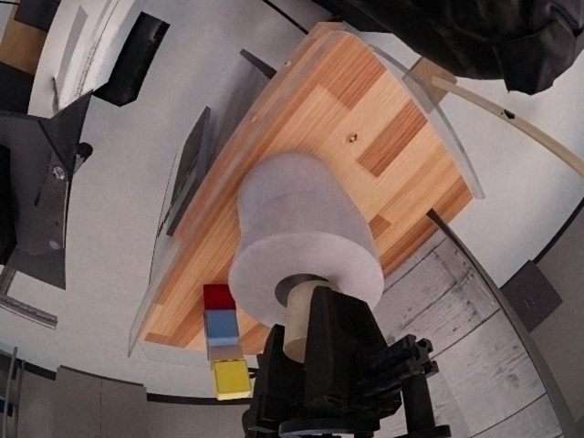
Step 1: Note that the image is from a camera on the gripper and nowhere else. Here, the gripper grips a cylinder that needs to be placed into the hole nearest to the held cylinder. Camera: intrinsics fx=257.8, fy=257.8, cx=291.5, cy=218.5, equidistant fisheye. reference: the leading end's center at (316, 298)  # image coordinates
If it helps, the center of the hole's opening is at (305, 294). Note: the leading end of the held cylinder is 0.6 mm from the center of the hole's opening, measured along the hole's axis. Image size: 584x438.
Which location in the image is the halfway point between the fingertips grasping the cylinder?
(313, 315)
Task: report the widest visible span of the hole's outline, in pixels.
62 px
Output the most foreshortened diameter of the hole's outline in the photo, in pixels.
39 px
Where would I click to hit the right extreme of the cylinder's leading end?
(344, 298)
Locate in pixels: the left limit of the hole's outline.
(274, 293)
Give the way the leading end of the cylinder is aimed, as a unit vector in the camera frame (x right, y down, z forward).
[0.06, -0.55, 0.83]
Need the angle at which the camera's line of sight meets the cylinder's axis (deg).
51°
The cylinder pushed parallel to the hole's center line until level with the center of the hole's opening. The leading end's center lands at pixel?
(316, 297)
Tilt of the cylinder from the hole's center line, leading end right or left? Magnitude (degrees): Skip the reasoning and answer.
Left, 1°
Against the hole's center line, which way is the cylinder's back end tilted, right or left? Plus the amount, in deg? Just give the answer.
Right, 1°
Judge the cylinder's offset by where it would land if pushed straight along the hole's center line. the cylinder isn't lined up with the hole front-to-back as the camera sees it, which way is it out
back, away from the camera
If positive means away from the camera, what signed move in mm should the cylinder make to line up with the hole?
-2.0 mm
